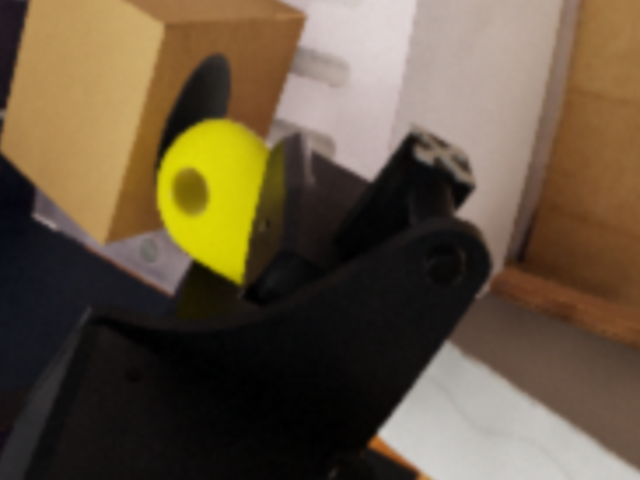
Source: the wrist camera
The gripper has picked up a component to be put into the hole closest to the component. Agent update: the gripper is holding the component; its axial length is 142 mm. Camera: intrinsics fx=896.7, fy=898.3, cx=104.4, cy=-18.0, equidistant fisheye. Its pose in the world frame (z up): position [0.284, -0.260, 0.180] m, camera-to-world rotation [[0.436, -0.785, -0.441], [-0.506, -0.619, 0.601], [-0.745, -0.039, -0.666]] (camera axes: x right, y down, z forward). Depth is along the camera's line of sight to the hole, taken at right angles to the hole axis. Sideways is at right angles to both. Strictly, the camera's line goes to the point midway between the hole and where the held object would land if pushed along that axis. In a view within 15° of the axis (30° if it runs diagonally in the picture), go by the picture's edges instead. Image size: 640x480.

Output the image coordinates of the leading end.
(171,153)

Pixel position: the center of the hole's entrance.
(193,130)

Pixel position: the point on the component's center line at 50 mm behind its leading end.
(346,299)

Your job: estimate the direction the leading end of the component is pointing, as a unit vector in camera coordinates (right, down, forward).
[-0.66, -0.50, 0.56]

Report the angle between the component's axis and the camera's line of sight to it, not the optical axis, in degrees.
66°

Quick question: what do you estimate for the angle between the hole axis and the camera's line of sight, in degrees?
55°

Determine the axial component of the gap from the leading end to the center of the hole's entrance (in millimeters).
4 mm

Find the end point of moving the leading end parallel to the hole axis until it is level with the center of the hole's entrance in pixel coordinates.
(160,145)

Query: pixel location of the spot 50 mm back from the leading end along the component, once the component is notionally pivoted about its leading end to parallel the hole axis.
(345,280)

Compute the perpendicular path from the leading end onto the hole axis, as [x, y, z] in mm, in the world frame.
[2.8, 0.8, -9.3]

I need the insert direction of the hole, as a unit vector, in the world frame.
[-0.28, 0.96, 0.00]

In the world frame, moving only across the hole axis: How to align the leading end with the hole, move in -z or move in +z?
-z

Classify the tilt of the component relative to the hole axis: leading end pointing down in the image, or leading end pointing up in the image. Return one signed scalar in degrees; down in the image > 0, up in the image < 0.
-4

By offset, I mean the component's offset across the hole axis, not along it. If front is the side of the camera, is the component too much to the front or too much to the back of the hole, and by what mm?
Too much to the front, 7 mm.

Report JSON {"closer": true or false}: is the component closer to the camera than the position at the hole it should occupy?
{"closer": true}

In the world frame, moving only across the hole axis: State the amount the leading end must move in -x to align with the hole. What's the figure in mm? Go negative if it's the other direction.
-3

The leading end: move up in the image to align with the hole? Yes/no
yes

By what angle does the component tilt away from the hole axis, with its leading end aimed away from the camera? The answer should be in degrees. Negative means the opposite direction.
-11
